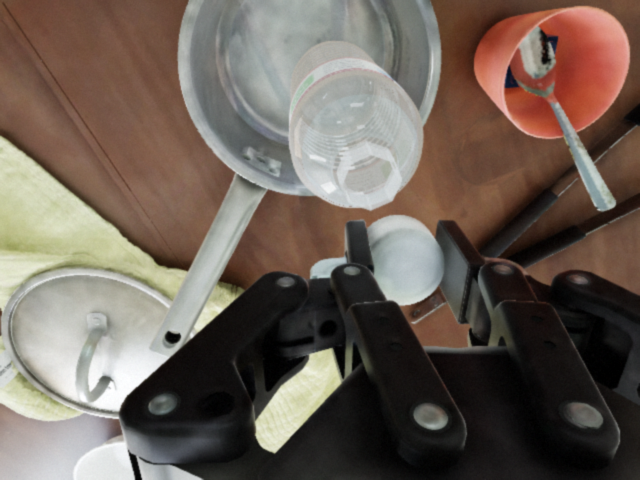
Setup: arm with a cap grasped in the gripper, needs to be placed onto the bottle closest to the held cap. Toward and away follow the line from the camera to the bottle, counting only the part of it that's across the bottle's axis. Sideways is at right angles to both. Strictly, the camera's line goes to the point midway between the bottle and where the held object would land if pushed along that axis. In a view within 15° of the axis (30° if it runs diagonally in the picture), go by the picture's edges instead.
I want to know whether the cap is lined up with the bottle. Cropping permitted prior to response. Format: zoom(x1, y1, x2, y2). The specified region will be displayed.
zoom(220, 100, 480, 360)
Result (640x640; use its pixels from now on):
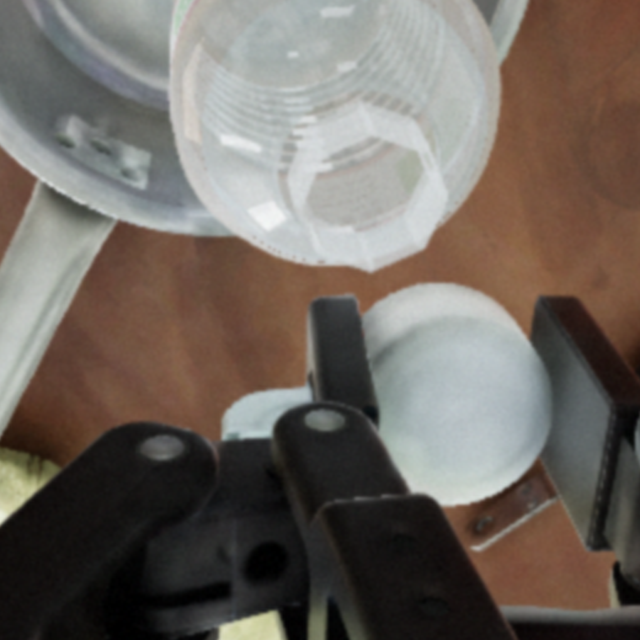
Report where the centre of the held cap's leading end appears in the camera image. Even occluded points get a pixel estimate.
[432, 374]
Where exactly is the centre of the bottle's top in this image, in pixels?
[371, 202]
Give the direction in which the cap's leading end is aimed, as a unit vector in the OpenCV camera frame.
[-0.01, -0.33, 0.95]
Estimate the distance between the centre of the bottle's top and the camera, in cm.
18.1 cm
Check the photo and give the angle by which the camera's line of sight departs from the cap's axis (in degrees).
23°
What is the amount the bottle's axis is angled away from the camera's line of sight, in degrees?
24°
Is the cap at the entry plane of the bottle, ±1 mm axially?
No
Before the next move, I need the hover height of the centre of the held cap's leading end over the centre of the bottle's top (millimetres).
16.7 mm
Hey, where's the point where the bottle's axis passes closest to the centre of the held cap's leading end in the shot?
[388, 246]
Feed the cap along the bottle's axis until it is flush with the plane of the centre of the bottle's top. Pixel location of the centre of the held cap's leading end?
[413, 323]
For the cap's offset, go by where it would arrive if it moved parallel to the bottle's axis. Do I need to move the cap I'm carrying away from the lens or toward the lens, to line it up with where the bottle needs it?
I need to move it toward the lens.
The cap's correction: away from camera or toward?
Toward the camera.
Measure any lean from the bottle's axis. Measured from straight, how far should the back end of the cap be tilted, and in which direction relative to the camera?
11°, away from the camera
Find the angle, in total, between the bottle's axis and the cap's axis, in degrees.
11°
